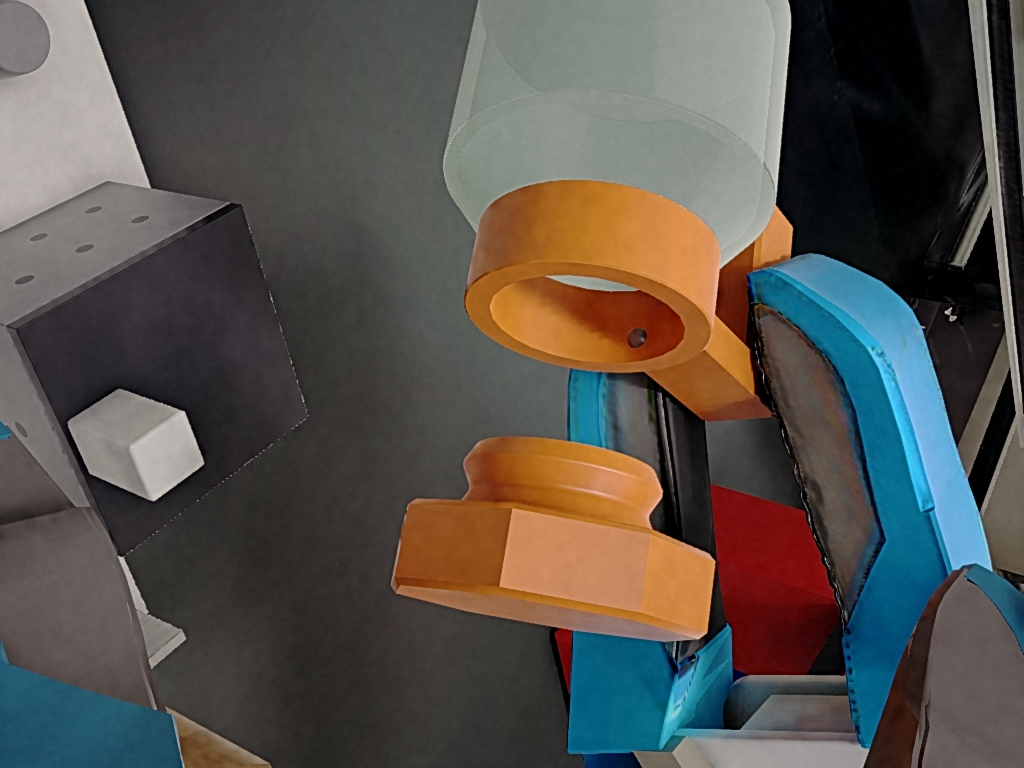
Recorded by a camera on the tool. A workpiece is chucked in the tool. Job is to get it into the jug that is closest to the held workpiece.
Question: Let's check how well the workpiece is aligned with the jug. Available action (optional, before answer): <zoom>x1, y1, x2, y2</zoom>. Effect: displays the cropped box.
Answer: <zoom>360, 140, 940, 720</zoom>
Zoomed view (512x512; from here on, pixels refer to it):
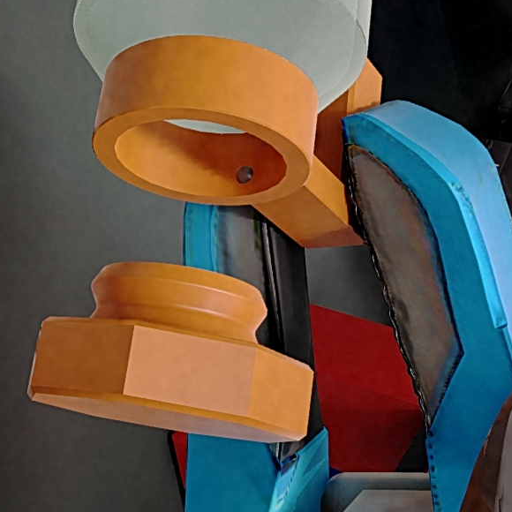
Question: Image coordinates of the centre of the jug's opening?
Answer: (199,161)
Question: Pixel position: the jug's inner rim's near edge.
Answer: (205,121)
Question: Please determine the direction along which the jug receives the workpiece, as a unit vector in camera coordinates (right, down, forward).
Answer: [0.16, -0.92, 0.36]
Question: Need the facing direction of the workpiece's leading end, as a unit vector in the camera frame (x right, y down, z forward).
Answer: [0.17, -0.95, 0.27]
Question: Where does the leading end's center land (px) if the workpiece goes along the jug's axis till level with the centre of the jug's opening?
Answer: (200,156)
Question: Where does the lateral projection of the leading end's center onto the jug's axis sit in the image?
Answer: (180,287)
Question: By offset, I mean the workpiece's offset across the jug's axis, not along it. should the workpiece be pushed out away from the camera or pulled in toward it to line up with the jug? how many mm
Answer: pushed out away from the camera, 2.0 mm
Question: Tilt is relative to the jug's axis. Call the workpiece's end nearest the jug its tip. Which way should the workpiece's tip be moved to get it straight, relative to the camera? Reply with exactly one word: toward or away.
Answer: away
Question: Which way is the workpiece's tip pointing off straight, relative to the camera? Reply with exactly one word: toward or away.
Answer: toward
